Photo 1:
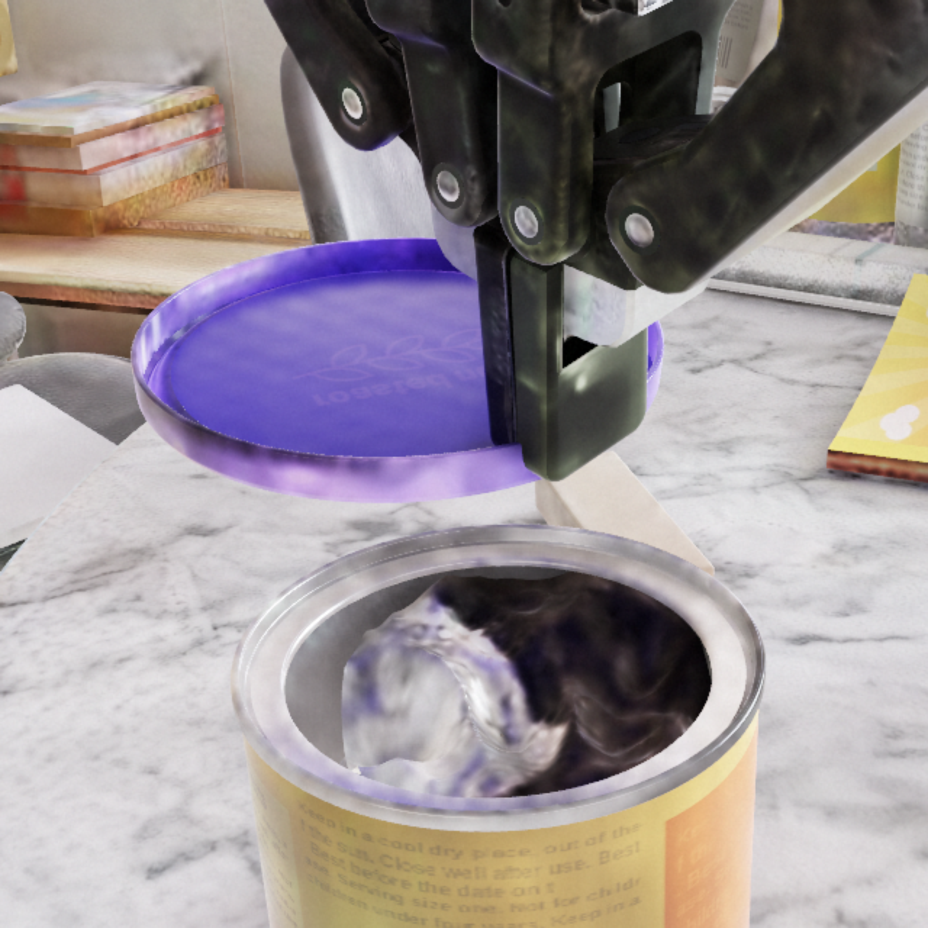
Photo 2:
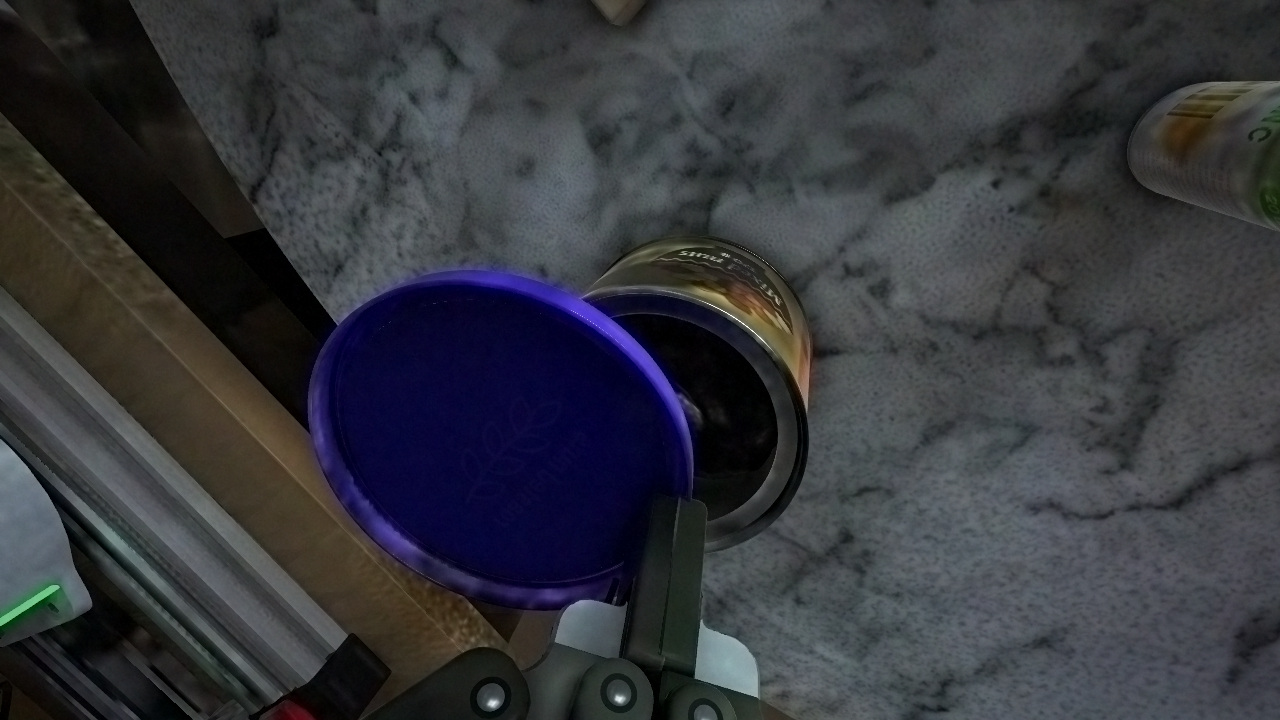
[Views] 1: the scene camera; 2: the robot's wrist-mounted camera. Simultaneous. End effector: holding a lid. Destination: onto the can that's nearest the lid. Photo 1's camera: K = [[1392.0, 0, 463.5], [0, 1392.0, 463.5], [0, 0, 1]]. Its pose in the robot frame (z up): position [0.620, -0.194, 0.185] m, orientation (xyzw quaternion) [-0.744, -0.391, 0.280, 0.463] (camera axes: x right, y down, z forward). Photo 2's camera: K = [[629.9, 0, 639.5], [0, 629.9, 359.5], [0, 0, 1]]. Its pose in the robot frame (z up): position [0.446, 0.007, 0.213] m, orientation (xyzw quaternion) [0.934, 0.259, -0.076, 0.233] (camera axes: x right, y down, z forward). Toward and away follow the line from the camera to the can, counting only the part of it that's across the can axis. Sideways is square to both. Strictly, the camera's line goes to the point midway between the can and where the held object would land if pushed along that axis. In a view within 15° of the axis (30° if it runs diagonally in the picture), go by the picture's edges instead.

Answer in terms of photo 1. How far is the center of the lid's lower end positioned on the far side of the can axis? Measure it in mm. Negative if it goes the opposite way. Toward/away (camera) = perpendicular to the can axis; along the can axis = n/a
25.4
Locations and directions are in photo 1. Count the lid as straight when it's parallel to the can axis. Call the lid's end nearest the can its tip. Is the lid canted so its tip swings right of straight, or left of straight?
Left
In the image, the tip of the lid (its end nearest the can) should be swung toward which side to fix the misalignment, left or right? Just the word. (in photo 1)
right
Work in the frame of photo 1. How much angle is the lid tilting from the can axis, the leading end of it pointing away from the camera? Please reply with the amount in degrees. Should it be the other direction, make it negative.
5
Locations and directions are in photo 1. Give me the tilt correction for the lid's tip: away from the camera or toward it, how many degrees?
Toward the camera, 5°
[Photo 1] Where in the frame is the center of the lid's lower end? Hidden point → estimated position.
(400, 376)
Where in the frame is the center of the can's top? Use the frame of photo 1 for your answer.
(495, 643)
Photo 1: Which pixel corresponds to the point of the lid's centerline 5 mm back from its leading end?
(399, 348)
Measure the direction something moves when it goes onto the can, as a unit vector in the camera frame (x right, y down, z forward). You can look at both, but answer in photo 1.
[0.05, 0.91, 0.41]
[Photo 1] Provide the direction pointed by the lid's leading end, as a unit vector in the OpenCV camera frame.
[0.01, 0.87, 0.49]
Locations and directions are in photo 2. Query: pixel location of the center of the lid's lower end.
(507, 447)
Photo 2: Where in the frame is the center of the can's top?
(650, 435)
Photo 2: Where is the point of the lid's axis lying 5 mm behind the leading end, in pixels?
(499, 460)
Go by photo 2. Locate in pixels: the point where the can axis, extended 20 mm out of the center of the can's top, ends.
(631, 474)
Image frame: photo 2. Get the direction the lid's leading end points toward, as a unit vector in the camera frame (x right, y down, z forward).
[0.18, -0.45, 0.87]
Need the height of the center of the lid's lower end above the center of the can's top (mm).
37.6 mm
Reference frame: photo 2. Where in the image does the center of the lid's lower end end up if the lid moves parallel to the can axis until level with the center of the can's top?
(567, 378)
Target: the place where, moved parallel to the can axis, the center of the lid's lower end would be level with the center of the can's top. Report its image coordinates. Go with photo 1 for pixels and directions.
(415, 572)
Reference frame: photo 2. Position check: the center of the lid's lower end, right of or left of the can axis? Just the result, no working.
left
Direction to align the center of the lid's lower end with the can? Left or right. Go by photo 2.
right
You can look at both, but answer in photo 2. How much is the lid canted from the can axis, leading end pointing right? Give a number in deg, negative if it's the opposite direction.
-5
